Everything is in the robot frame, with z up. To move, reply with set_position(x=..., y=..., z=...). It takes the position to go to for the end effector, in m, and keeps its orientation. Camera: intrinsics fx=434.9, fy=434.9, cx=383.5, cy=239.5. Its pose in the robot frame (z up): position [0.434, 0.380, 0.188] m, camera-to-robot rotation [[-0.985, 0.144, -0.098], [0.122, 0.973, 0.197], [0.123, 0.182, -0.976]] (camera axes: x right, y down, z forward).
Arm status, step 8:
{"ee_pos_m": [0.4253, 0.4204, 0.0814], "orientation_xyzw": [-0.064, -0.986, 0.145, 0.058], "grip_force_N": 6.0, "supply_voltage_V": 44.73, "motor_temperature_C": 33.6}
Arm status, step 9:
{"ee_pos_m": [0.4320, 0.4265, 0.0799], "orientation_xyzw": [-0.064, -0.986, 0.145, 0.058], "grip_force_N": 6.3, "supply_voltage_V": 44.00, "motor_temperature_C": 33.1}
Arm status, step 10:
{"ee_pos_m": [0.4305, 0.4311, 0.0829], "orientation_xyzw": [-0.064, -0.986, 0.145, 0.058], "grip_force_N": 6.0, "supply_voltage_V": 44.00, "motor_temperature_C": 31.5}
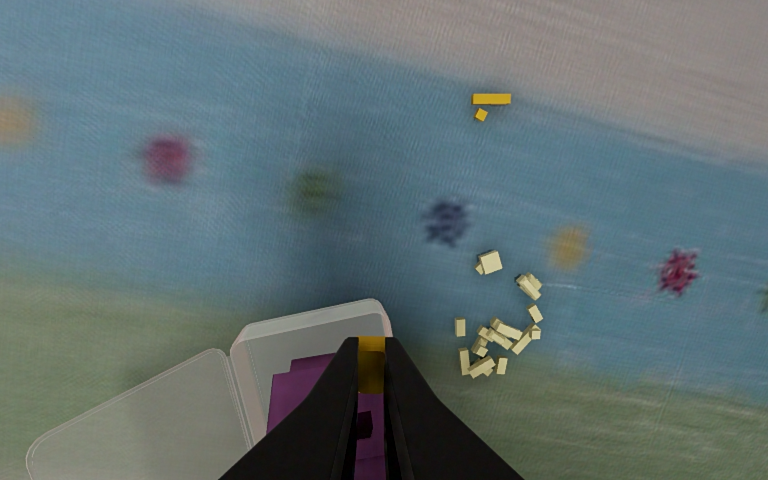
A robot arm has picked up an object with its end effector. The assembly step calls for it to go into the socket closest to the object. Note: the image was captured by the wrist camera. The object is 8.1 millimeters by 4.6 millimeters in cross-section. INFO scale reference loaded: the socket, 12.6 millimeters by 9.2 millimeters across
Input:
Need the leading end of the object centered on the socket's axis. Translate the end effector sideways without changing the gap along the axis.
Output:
set_position(x=0.4376, y=0.4299, z=0.0791)
